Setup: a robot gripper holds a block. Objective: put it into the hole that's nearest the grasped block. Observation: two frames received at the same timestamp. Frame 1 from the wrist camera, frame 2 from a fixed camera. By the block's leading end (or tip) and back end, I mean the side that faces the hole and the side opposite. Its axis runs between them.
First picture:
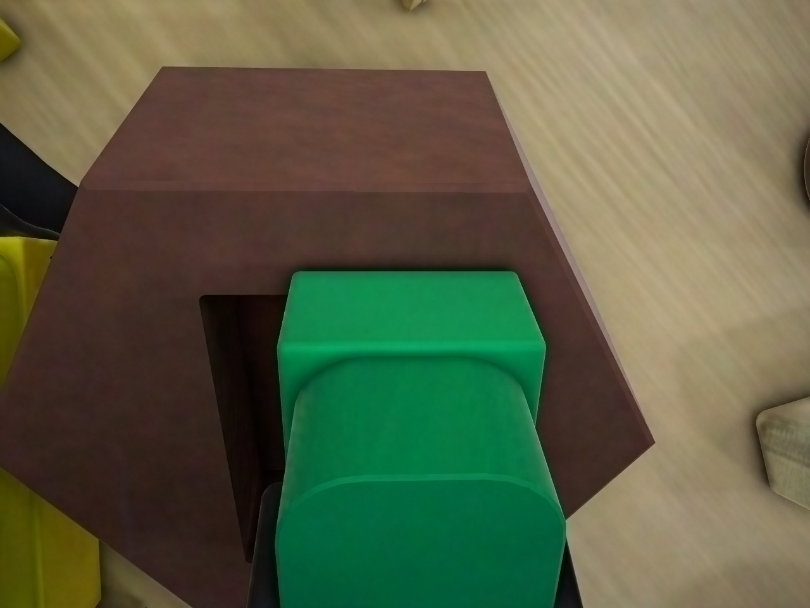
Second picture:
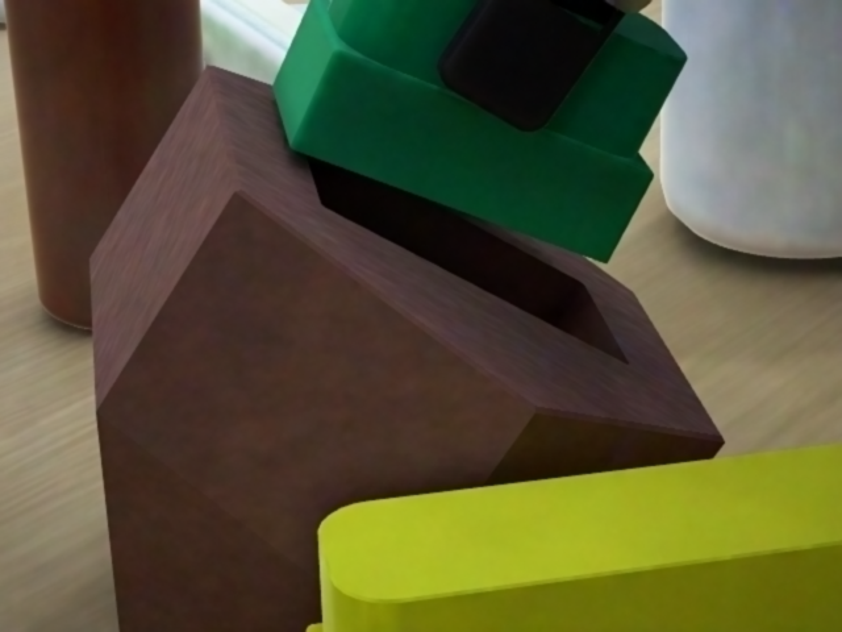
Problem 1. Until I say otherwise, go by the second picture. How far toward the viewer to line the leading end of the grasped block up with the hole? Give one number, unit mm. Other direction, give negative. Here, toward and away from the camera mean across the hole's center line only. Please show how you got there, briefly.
The second picture: leading end at [438, 173], hole at [463, 247]
The first picture: leading end at [401, 450], hole at [324, 449]
Let g be the gap along the axis, d the offset away from the second picture's camera, and s the offset to the right in the second picture
s ≈ -11.1 mm
In the second picture it looks 8.6 mm out along the axis: 0.96 g + 0.26 d = 8.6
In the first picture it looks 12.1 mm across the axis (right is positive): 0.95 d - 0.31 s = 12.1
Solving: g = 6.5 mm, d = 9.1 mm
=> 9.1

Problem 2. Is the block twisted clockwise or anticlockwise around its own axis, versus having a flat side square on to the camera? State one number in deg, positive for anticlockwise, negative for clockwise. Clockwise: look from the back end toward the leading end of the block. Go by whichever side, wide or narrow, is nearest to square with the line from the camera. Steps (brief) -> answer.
Across its leading end, its midline runs from [280, 115] to [587, 229]
Square to the camera, that would run from [283, 97] to [593, 250]
So it's rolled about 20° anticlockwise
=> 20

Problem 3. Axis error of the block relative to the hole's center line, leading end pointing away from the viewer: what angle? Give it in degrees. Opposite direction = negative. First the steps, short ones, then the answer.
If it were straight, the block would be seen about 76° from end-on
It's seen about 73° from end-on
Its back end leans 76 - 73 = 3° toward the viewer, so its leading end points away from the viewer
=> 3

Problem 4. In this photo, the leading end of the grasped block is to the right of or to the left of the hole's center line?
Left

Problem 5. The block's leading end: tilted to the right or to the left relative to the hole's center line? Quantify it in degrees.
Right, 7 degrees

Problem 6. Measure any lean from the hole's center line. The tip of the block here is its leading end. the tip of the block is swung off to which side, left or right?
right
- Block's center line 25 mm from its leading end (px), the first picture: [409, 580]
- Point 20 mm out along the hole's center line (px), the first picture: [317, 552]
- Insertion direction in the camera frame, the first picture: [-0.04, -0.60, 0.80]
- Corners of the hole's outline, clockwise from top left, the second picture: [298, 130], [583, 283], [630, 366], [321, 205]
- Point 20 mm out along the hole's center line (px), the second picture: [525, 156]
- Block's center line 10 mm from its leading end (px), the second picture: [462, 126]
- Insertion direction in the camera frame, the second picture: [-0.54, 0.79, 0.31]
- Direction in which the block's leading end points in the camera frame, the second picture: [-0.42, 0.83, 0.36]
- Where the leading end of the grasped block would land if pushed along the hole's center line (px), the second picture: [419, 202]
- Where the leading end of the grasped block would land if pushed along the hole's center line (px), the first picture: [400, 420]
